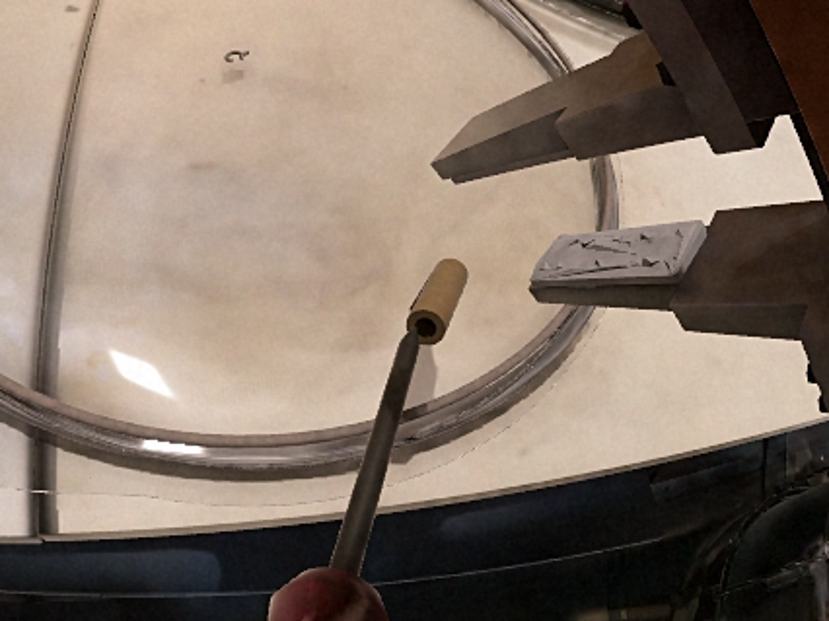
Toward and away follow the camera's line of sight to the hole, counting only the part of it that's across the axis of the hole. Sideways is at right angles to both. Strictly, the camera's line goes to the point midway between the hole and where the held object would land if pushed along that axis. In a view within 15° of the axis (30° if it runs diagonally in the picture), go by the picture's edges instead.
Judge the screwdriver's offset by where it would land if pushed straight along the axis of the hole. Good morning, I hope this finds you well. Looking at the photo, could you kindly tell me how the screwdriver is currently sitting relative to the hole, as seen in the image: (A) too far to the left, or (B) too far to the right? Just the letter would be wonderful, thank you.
A
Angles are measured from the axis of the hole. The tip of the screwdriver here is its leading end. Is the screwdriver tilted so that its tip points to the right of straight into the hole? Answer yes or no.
no
